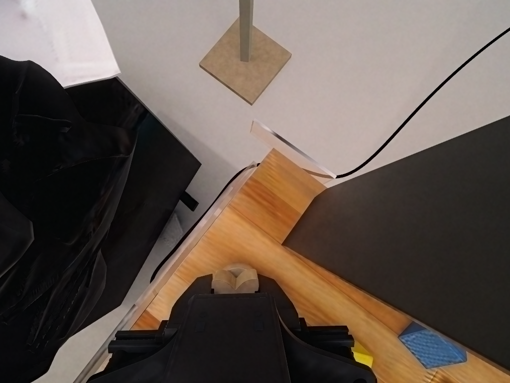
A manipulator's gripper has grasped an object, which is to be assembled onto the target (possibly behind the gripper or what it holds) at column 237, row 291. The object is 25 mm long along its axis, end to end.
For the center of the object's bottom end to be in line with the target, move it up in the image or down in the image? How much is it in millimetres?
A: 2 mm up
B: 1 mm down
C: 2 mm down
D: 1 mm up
C

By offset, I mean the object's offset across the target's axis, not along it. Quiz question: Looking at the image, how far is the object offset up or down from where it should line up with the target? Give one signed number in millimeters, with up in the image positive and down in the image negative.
+2 mm
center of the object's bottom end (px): (236, 289)
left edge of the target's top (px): (213, 292)
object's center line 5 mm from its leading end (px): (236, 292)
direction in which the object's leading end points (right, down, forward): [-0.04, 0.06, 1.00]

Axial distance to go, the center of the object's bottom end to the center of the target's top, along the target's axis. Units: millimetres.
Hard to tell when looking along the axis: roughly 0 to 18 mm. A look from the side would settle it.
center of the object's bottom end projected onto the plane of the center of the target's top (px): (236, 288)
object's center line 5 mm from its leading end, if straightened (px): (236, 291)
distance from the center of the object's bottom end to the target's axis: 2 mm
